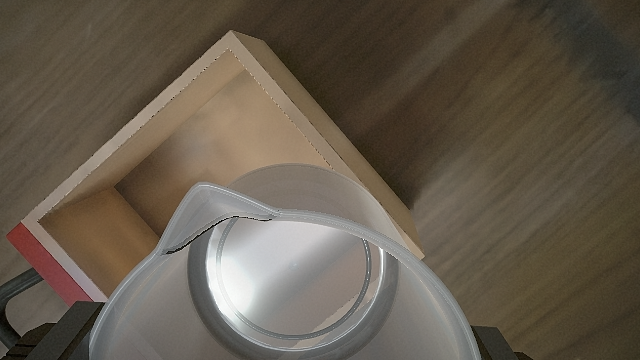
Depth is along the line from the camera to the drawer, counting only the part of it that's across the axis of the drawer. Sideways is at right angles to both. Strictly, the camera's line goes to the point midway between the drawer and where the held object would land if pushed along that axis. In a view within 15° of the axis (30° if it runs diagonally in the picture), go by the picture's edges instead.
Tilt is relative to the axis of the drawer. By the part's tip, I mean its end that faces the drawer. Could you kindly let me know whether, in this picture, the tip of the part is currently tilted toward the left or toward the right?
The tip is tilted toward the left.

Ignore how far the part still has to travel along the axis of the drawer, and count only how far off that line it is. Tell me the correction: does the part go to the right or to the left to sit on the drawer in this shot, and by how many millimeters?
To the left, 27.0 millimeters

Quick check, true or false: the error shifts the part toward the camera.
True
